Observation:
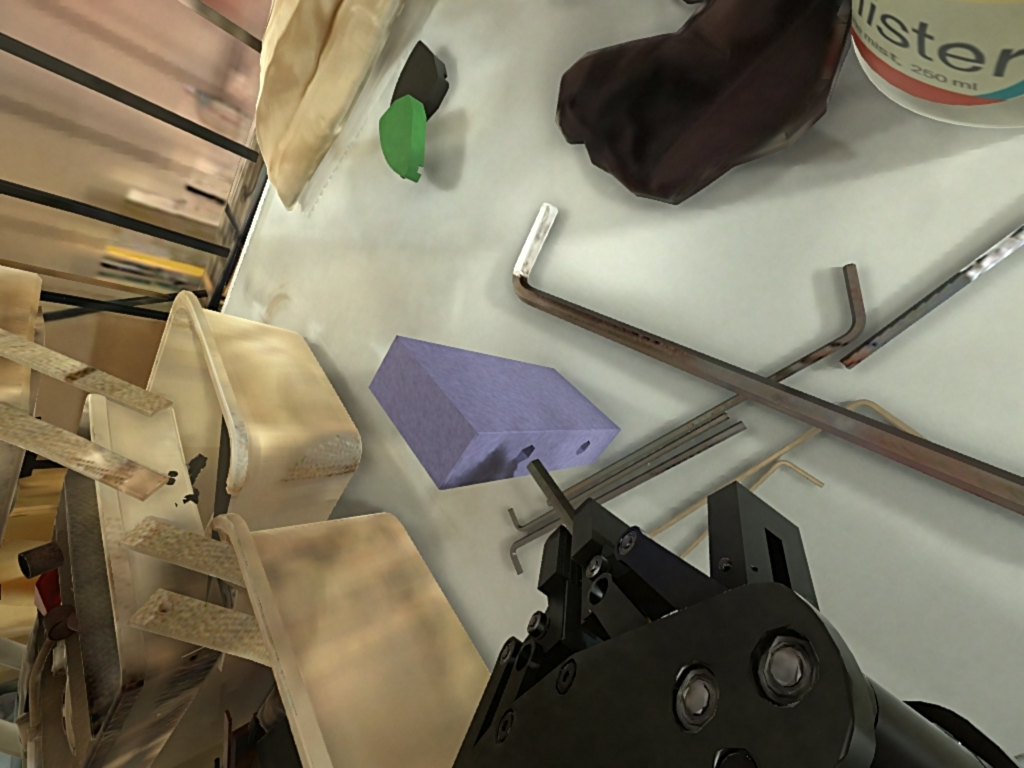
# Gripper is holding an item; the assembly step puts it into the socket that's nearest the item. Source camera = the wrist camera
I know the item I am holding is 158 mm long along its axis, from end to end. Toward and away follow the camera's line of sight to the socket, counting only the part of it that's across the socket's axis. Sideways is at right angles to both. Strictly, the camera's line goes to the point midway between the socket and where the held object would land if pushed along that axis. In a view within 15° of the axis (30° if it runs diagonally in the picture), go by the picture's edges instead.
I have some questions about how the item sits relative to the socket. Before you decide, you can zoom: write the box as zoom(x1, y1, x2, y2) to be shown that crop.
zoom(480, 400, 620, 540)
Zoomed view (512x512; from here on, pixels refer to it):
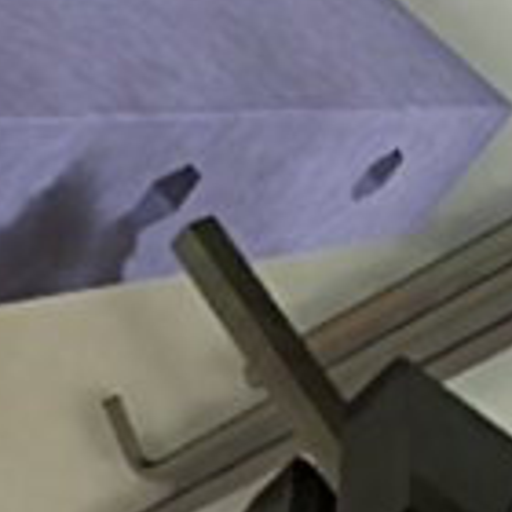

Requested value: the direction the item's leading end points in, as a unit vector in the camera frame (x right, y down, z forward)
[-0.50, -0.65, 0.57]

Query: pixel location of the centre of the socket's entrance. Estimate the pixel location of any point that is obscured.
(165, 197)

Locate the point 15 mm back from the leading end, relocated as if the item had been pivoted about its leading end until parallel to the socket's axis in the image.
(315, 370)

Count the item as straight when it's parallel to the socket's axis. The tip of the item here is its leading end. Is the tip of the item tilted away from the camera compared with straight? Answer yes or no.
yes

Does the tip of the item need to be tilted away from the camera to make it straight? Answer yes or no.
no

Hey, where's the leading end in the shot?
(193, 232)

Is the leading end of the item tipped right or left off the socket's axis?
right

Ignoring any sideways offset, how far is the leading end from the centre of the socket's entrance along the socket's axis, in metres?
0.0064 m

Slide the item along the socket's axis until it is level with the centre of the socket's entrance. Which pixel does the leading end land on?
(145, 178)

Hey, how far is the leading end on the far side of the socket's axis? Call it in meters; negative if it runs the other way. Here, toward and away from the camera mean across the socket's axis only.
-0.0060

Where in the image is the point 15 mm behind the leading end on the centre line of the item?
(296, 381)

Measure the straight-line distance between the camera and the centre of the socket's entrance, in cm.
13.5 cm

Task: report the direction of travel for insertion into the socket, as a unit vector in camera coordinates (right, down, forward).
[-0.60, -0.61, 0.51]
